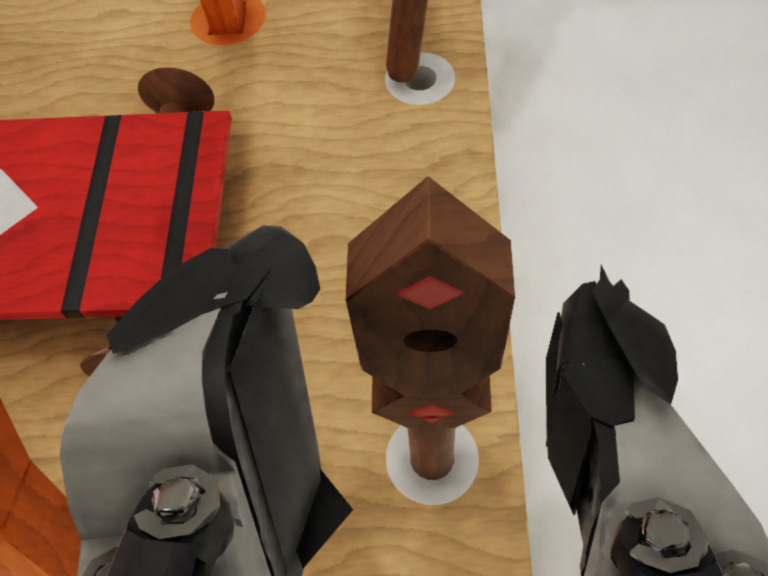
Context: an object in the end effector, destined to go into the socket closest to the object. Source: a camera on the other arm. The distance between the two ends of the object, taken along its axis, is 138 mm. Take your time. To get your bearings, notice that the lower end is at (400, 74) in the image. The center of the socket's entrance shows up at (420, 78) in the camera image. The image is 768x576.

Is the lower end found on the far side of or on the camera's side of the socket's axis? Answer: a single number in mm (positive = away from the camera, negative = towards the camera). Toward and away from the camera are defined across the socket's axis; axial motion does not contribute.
-1.5

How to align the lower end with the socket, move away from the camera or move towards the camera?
away

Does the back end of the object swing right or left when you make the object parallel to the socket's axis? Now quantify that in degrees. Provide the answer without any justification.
left, 8.1°

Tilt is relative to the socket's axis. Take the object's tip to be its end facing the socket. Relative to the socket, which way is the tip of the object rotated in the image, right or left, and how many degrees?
Left, 8.1 degrees

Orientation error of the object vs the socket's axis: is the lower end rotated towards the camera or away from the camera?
towards

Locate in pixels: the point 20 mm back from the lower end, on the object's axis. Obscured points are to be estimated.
(407, 23)

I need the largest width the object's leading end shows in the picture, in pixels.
28 px

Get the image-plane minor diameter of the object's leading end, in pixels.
18 px

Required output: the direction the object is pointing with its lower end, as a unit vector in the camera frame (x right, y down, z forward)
[-0.08, 0.58, 0.81]

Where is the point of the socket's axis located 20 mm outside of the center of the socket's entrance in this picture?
(418, 32)

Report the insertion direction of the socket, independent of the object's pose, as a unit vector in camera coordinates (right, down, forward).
[0.06, 0.48, 0.88]

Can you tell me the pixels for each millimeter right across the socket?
2.9

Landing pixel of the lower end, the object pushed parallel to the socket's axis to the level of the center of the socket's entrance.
(401, 82)

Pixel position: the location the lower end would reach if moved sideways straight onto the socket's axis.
(419, 70)

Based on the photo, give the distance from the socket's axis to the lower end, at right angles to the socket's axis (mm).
6.6 mm
